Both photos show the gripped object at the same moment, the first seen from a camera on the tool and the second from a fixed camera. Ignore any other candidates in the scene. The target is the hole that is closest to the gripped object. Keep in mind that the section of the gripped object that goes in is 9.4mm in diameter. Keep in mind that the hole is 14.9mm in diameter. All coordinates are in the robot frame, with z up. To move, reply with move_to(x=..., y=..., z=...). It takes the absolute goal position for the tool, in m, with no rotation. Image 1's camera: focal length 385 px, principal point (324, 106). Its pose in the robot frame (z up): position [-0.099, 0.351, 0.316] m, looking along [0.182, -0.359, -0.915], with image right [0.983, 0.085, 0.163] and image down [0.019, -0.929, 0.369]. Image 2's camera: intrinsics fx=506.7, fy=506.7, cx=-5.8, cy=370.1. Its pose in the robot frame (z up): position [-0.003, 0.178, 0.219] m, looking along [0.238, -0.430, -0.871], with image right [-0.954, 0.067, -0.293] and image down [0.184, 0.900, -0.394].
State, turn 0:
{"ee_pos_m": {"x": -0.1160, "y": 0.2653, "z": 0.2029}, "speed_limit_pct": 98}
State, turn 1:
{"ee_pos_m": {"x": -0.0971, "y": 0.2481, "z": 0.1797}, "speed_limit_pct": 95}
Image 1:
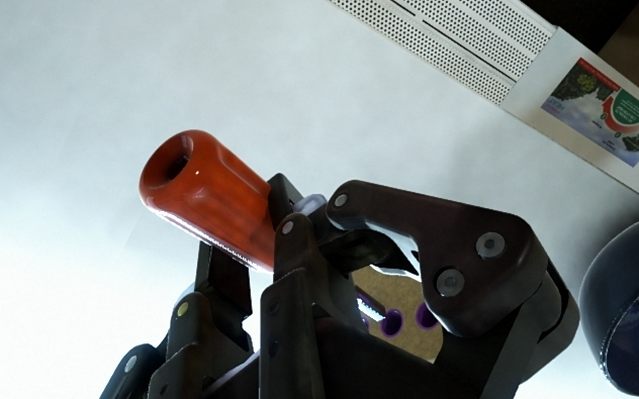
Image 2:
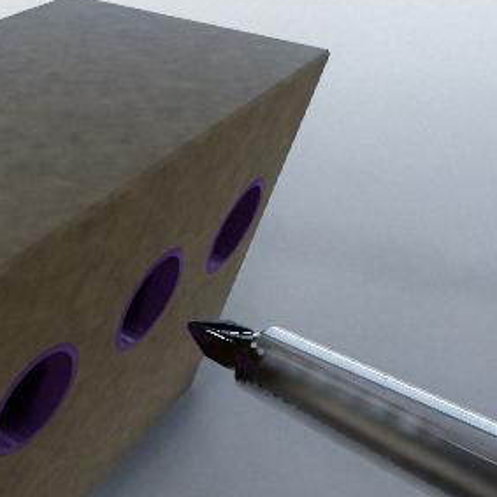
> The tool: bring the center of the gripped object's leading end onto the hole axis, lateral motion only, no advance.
move_to(x=-0.0970, y=0.2482, z=0.1806)
